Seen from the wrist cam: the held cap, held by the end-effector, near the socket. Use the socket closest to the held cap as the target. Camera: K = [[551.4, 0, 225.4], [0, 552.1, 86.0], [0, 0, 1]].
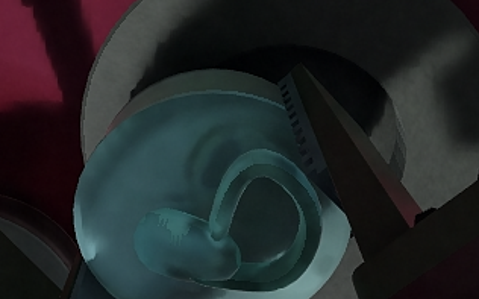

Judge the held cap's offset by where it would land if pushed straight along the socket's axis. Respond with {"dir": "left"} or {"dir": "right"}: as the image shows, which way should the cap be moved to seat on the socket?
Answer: {"dir": "right"}
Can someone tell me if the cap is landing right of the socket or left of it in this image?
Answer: It's landing left of it.
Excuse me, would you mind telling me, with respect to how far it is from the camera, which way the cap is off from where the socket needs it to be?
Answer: Too far from the camera
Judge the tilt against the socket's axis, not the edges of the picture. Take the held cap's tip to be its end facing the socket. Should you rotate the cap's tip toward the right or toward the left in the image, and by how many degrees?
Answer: Toward the right, 7°
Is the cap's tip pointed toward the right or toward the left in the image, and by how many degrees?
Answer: Toward the left, 7°
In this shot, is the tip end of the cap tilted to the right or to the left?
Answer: It's tilted to the left.
